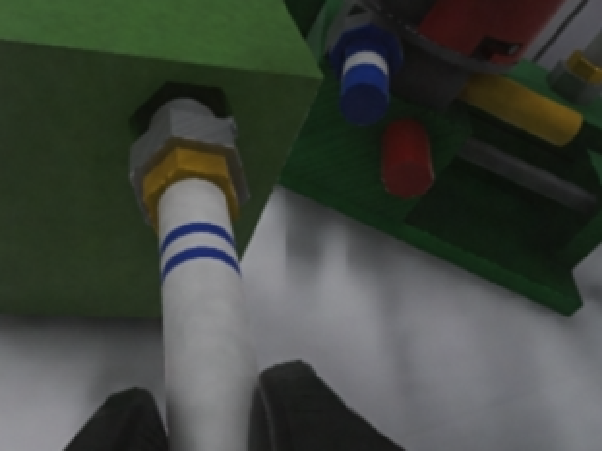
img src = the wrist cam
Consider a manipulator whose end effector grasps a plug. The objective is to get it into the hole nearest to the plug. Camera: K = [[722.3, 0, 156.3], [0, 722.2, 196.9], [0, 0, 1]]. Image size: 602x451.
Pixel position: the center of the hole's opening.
(181, 124)
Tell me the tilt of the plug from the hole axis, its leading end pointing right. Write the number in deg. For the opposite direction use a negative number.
4
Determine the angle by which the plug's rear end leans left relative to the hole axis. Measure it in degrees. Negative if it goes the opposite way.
4
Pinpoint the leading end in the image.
(182, 125)
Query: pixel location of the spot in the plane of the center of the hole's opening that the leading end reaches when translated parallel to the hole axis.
(176, 104)
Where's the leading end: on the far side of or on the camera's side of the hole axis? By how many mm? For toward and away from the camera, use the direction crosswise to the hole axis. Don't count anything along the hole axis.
Camera's side, 6.5 mm
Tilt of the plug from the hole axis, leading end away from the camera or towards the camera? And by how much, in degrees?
Away, 12 deg
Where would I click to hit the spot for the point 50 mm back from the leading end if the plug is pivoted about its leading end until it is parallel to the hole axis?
(227, 290)
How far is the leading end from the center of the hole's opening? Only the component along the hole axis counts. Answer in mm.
8.3 mm
